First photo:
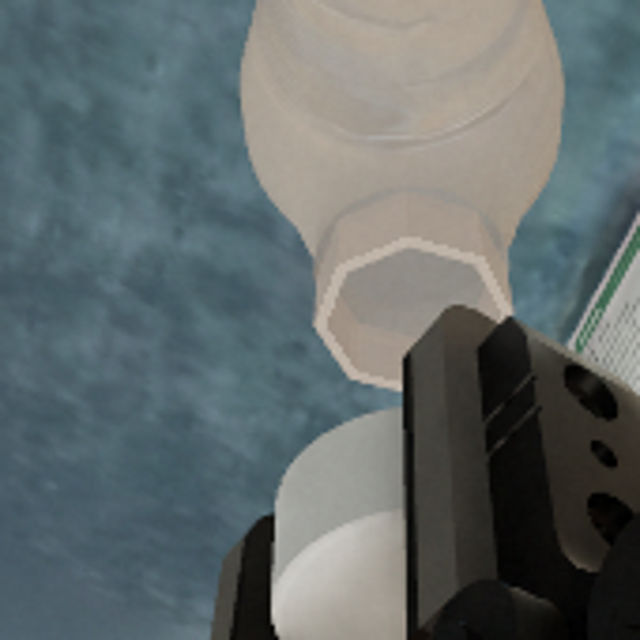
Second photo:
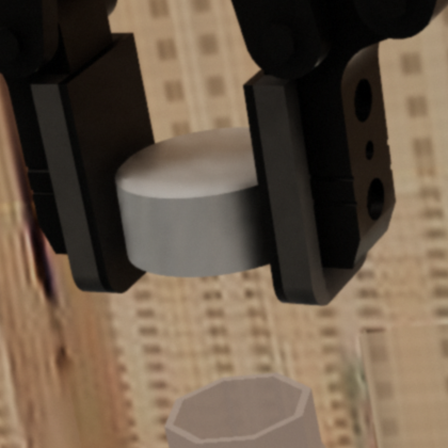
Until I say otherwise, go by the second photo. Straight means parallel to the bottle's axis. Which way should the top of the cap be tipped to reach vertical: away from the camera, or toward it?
toward
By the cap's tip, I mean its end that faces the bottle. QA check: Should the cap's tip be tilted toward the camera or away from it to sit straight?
The tip should be tilted 2° away from the camera.
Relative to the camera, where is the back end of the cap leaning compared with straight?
Away from the camera
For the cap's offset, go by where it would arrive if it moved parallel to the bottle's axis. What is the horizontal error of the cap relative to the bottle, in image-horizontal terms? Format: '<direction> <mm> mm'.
right 2.9 mm
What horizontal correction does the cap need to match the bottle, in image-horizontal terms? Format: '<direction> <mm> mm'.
left 2.9 mm
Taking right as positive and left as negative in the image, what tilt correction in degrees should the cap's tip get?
3°
